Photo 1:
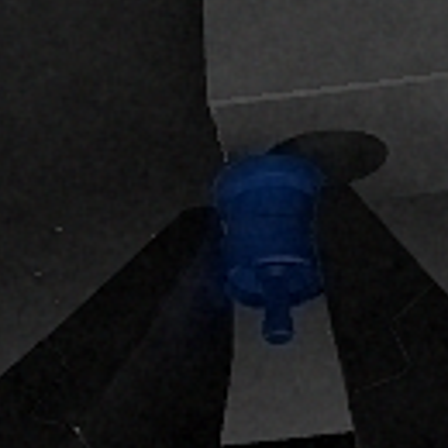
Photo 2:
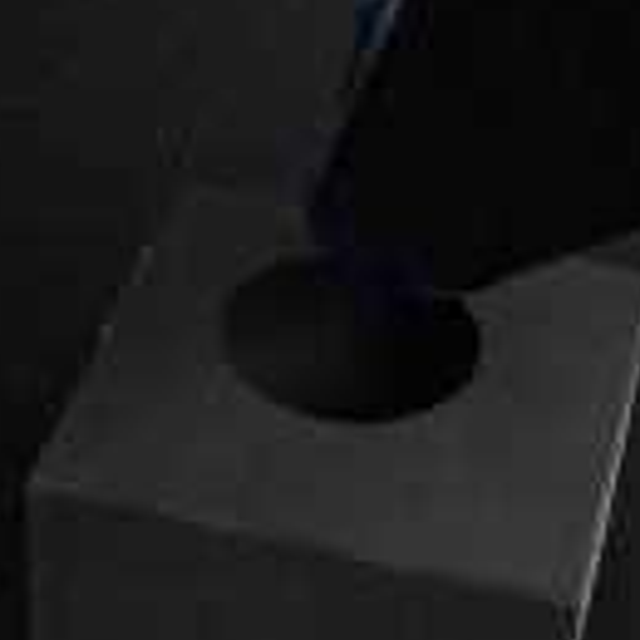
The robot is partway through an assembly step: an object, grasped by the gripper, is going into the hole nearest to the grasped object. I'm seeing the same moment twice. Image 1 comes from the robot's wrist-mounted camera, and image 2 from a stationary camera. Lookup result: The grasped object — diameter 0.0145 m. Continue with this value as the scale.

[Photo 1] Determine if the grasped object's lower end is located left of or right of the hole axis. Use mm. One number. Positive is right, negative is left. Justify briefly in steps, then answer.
Leading end at (269, 183), hole at (325, 159)
Gap along the axis ≈ 3.6 mm
Pushed straight in, it lands at (267, 159)
Its miss has a component of 57.6 px left
Scale that way ≈ 7.66 px/mm
Offset = 57.6 / 7.66 = 7.5 mm
=> -7.5
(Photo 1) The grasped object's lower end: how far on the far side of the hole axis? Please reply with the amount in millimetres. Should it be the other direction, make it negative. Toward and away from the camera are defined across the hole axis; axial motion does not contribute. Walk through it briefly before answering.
Photo 1: leading end at (269, 183), hole at (325, 159)
Photo 2: leading end at (412, 228), hole at (350, 335)
Let g be the gap along the axis, d the offset away from photo 1's camera, and s the offset to the right in photo 1
s ≈ -7.5 mm
In photo 1 it looks 2.4 mm out along the axis: 0.89 g + 0.45 d + 0.01 s = 2.4
In photo 2 it looks 3.3 mm across the axis (right is positive): -0.98 d - 0.22 s = 3.3
Solving: g = 3.6 mm, d = -1.7 mm
=> -1.7
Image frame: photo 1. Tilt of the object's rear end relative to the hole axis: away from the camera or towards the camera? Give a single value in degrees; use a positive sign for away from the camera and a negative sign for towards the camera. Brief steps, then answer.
If it were straight, the object would be seen about 64° from end-on
It's seen about 57° from end-on
Its rear end leans 64 - 57 = 7° towards the camera, so its leading end points away from the camera
=> -7
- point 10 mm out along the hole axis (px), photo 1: (332, 228)
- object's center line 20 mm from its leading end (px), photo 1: (277, 322)
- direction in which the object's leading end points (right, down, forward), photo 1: [-0.03, -0.69, 0.73]
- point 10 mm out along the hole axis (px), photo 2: (362, 206)
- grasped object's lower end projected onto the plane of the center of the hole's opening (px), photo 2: (407, 273)
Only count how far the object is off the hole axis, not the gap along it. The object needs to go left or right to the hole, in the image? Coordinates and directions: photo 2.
Left
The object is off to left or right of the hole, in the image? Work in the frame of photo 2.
Right
